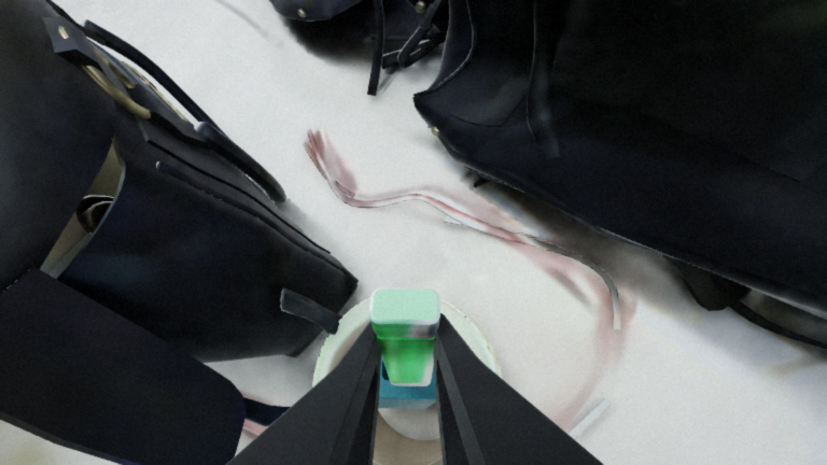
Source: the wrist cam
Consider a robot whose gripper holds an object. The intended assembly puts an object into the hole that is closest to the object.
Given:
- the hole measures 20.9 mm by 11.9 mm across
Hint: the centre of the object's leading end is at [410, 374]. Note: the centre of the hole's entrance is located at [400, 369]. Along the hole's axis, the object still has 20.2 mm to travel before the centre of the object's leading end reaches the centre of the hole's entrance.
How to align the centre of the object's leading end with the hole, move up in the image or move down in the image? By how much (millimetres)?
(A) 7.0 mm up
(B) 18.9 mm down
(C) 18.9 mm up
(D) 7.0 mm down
A
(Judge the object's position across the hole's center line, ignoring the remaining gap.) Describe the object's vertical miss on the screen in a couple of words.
Too far down
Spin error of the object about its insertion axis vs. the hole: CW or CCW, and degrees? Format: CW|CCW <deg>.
CW 3
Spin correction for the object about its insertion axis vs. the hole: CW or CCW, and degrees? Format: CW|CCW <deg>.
CCW 3
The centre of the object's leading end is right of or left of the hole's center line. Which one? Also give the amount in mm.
right, 1.1 mm
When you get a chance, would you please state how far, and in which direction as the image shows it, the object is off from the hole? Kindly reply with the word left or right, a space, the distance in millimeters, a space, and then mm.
right 1.1 mm
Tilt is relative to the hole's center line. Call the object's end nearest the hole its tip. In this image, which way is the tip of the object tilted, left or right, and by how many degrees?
Right, 14 degrees
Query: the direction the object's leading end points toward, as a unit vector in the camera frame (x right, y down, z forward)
[0.01, 0.58, 0.82]
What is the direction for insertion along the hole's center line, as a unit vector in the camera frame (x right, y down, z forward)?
[-0.23, 0.57, 0.79]
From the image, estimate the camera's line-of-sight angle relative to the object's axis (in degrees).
12°
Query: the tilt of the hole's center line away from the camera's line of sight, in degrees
17°
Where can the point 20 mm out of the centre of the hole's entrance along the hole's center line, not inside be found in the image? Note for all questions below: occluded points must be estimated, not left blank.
[408, 359]
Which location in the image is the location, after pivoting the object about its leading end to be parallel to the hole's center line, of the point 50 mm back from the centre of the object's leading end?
[440, 343]
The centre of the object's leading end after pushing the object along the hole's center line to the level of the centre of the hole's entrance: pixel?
[402, 382]
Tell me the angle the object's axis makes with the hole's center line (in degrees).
14°
